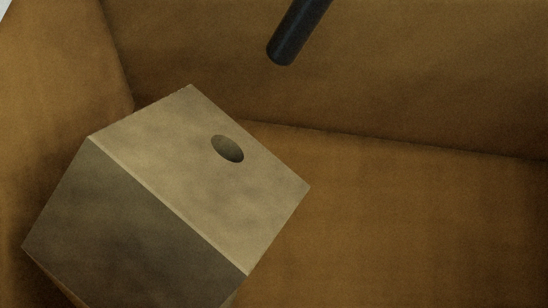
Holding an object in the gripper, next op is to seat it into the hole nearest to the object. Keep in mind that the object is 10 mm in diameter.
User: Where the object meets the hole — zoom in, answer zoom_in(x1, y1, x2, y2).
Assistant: zoom_in(140, 0, 360, 220)
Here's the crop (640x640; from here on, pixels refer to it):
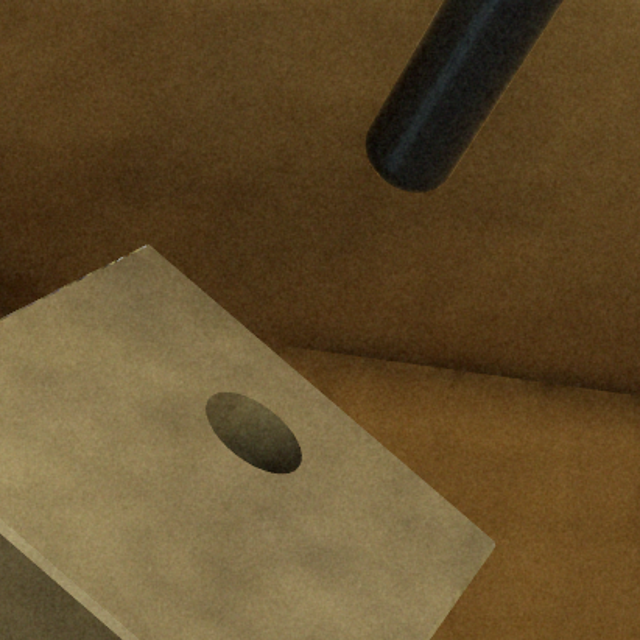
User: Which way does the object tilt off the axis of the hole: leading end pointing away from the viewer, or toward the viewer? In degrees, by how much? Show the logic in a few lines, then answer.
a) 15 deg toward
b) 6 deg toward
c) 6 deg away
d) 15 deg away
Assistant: If it were straight, the object would be seen about 70° from end-on
It's seen about 55° from end-on
Its rear end leans 70 - 55 = 15° toward the viewer, so its leading end points away from the viewer
Answer: d
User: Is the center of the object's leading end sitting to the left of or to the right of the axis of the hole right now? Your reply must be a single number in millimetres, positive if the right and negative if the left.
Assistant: -4.8
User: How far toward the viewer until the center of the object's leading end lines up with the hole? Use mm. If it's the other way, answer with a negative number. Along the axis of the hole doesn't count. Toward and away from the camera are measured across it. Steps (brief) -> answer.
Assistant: Leading end at (398, 170), hole at (254, 432)
Gap along the axis ≈ 33.0 mm
Pushed straight in, it lands at (235, 387)
Its miss has a component of 24.3 px away from the viewer
Scale that way ≈ 4.36 px/mm
Offset = 24.3 / 4.36 = 5.6 mm
Answer: 5.6
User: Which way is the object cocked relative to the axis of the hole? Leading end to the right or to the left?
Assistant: right
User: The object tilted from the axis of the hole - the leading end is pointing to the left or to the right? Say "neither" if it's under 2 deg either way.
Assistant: right
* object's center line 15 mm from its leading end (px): (462, 65)
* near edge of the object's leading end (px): (382, 191)
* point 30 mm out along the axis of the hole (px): (406, 234)
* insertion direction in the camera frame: [-0.57, 0.68, 0.46]
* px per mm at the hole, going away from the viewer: 4.5
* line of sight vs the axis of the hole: 60 deg
